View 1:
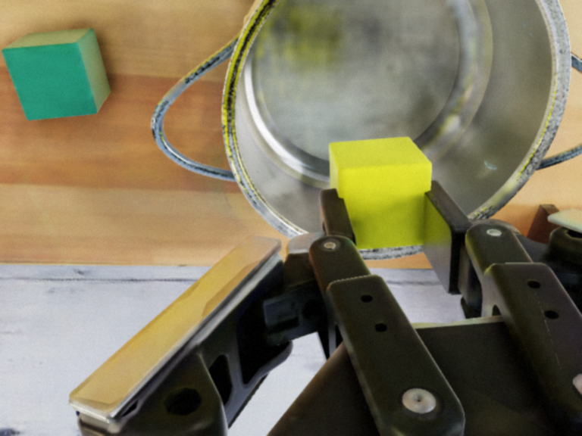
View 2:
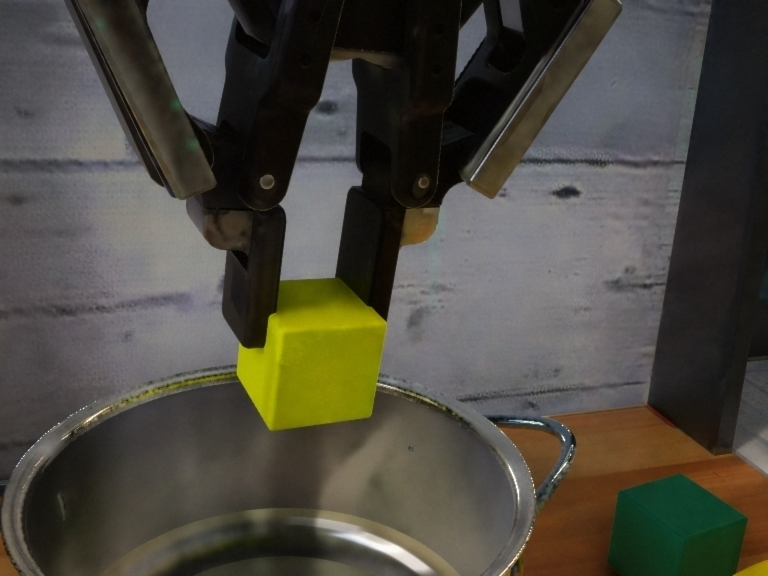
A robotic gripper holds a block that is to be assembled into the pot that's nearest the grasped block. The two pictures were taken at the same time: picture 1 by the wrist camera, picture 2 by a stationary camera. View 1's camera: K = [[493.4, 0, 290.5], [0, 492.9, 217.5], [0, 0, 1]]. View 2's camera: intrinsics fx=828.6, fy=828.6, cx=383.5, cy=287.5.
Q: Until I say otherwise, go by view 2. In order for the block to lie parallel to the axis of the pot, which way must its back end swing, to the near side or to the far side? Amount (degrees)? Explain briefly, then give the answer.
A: If it were straight, the block would be seen about 63° from end-on
It's seen about 59° from end-on
Its back end leans 63 - 59 = 4° to the near side, so its leading end points to the far side
So: 4° to the far side
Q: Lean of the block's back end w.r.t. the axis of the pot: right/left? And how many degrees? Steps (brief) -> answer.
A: Leading end at [302, 396]
20 mm back along its center line: [311, 332]
If it were straight, that would be at [303, 329]
The difference has a component of 7.6 px right
At about 3.76 px/mm, that's 7.6 / 3.76 = 2.0 mm
Its back end leans asin(2.0 / 20) = 6° that way, so its leading end points left
So: 6° right
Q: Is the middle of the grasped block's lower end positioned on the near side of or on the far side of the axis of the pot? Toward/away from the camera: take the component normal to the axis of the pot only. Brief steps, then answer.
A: View 2: leading end at [302, 396], pot at [278, 473]
View 1: leading end at [368, 176], pot at [396, 118]
Let g be the gap along the axis, d the offset away from view 2's camera, and s the offset to the right in view 2
s ≈ 5.9 mm
In view 2 it looks 20.6 mm out along the axis: 0.85 g + 0.53 d - 0.01 s = 20.6
In view 1 it looks -20.5 mm across the axis (right is positive): -0.85 d - 0.53 s = -20.5
Solving: g = 11.6 mm, d = 20.4 mm
So: Far side
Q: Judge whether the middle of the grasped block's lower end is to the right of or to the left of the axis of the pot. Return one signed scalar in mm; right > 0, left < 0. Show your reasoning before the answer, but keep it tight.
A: Leading end at [302, 396], pot at [278, 473]
Gap along the axis ≈ 11.7 mm
Pushed straight in, it lands at [301, 434]
Its miss has a component of 22.2 px right
Scale that way ≈ 3.75 px/mm
Offset = 22.2 / 3.75 = 5.9 mm
So: 5.9
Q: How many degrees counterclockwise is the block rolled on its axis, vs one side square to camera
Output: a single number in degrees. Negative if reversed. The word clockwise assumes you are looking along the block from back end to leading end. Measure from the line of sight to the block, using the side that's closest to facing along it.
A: 25
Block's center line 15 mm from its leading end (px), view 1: [376, 192]
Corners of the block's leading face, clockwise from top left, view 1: [328, 141], [409, 135], [406, 208], [331, 214]
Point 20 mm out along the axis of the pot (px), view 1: [413, 140]
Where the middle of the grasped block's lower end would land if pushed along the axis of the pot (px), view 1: [361, 162]
